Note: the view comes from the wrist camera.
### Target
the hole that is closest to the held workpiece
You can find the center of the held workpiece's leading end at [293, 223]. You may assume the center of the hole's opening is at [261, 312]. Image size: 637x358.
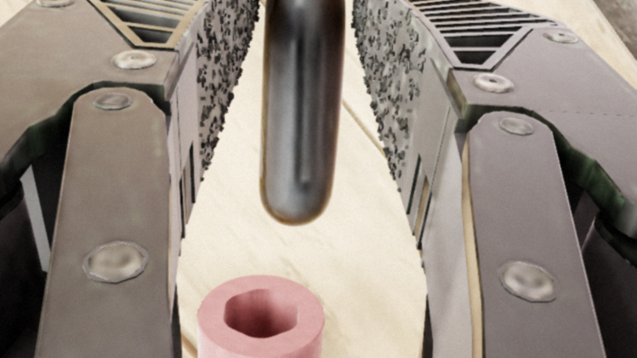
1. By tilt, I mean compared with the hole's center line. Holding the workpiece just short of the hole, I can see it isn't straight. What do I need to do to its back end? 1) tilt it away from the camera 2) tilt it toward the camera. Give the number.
2
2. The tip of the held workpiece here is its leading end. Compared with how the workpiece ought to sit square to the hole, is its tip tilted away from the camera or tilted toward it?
Toward it
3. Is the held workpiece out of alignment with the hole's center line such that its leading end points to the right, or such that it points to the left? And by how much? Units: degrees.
1 degree right
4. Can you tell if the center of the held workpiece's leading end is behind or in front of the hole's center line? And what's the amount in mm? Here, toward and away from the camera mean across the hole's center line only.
0.3 mm in front
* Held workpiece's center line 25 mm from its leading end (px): [297, 129]
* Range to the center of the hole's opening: 17.2 cm
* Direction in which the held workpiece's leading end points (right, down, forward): [-0.05, 0.95, 0.31]
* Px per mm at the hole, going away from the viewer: 2.3
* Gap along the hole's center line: 30.1 mm
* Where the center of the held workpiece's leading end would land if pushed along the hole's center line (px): [287, 313]
